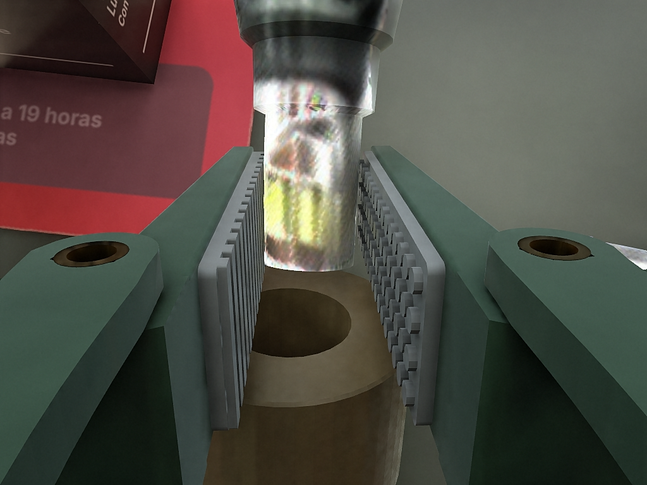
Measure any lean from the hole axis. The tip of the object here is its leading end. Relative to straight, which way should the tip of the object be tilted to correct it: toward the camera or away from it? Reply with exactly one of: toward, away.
away

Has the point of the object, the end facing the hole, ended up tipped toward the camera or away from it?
Toward the camera

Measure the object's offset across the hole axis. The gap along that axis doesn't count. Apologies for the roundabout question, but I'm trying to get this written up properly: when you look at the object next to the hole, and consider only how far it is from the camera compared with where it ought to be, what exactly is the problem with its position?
It's too far from the camera

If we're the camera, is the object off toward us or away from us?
away from us

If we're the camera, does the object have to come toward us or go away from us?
toward us

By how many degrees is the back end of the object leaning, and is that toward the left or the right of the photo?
2°, toward the right.

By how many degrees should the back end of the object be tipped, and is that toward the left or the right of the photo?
2°, toward the left.

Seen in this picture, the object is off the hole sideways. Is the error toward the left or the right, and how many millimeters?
Toward the right, 3.8 mm

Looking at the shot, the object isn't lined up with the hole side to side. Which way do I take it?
Left

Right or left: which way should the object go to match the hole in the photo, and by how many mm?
Left, 3.8 mm
